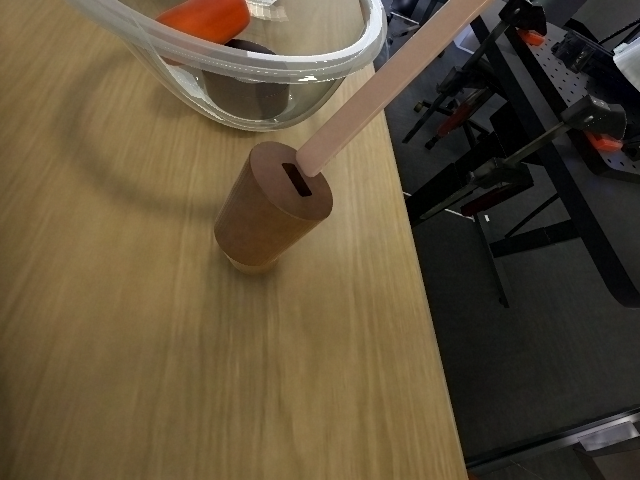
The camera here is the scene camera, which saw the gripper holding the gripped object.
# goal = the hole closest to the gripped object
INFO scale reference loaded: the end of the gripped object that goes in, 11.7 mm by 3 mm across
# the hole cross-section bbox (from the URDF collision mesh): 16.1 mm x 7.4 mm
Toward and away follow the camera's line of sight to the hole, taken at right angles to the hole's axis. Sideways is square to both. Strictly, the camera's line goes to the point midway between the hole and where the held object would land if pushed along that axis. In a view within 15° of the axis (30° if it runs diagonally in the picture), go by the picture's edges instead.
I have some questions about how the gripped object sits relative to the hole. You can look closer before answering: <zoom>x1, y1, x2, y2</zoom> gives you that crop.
<zoom>230, 30, 420, 220</zoom>
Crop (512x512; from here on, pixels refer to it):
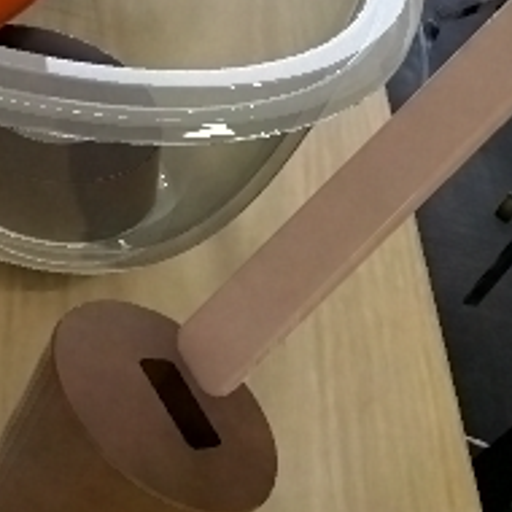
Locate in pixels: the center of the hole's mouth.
x=181, y=402
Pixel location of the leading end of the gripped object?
x=193, y=371
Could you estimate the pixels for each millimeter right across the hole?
7.0
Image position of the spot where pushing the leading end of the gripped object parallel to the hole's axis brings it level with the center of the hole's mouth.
x=180, y=388
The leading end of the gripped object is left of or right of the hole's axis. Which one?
left
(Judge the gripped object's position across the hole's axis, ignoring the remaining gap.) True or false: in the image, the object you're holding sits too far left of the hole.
True
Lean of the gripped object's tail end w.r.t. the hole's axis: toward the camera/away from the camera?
away
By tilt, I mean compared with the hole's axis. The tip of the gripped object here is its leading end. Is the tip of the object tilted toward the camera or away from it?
toward
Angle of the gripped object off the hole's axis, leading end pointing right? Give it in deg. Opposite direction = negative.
-6
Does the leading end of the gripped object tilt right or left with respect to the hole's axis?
left
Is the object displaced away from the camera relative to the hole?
Yes
